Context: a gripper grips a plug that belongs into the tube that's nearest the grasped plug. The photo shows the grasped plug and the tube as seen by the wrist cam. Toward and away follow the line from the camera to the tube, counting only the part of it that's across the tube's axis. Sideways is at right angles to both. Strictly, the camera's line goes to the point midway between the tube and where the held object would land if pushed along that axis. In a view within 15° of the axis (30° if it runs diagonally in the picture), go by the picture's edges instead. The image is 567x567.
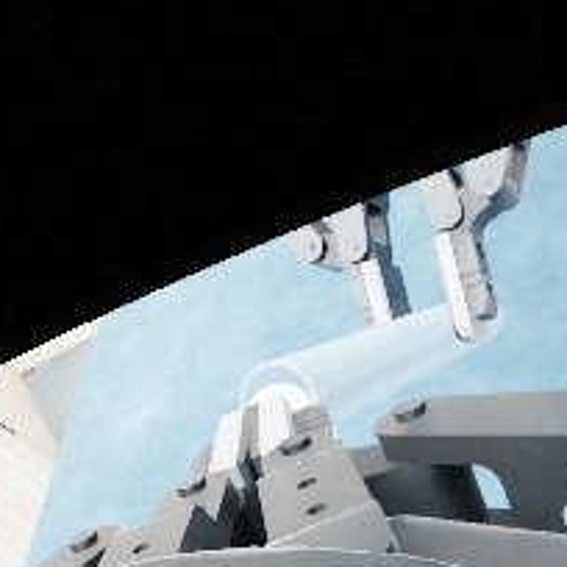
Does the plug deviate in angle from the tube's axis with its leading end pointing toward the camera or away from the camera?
Away
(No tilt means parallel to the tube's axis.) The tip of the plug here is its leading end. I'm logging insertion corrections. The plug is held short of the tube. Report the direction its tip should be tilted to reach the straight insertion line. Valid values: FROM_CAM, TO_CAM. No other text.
TO_CAM
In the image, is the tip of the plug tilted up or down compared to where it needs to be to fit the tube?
up
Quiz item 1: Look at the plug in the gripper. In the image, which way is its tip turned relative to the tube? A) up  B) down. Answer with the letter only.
A
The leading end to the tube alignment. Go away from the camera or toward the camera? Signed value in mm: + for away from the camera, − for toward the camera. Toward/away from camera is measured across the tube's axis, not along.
2.8
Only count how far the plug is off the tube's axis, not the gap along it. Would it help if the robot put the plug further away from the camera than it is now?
Yes
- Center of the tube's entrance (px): (278, 404)
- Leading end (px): (280, 414)
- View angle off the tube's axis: 29.2°
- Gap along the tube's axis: 5.8 mm
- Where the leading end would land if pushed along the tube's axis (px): (291, 409)
